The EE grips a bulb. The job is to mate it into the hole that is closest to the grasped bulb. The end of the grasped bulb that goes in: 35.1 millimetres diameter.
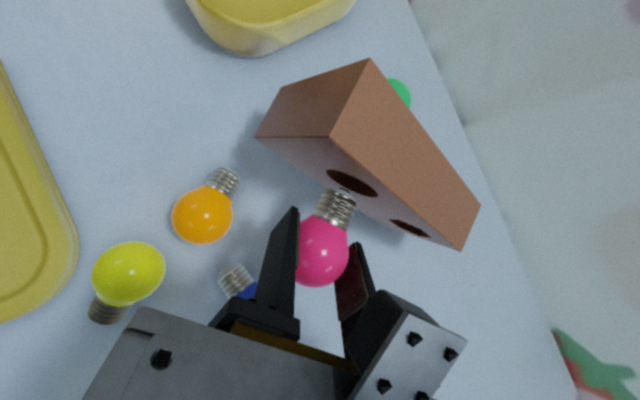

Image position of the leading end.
(345, 189)
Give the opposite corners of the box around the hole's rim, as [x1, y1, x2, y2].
[326, 169, 377, 197]
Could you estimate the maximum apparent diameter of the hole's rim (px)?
57 px
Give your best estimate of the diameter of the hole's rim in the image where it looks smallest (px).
13 px
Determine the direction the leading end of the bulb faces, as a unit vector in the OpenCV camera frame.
[0.44, -0.89, 0.11]
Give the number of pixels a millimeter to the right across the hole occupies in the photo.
1.5
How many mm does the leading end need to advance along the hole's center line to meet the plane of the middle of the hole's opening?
4 mm
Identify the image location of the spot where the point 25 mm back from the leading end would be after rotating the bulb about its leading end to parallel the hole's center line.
(328, 222)
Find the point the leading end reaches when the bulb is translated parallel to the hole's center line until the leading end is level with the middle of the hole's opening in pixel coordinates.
(348, 183)
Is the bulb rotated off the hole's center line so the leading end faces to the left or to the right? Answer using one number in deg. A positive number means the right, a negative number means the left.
-1
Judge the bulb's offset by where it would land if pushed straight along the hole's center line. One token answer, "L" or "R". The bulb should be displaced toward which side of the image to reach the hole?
R
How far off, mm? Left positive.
2 mm
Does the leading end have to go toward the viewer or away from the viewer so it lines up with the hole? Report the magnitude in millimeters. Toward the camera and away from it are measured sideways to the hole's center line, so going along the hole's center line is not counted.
Unclear from this view: probably between 10 mm toward and 3 mm away. A closer look or another angle would help.
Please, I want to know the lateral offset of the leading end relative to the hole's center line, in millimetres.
4 mm
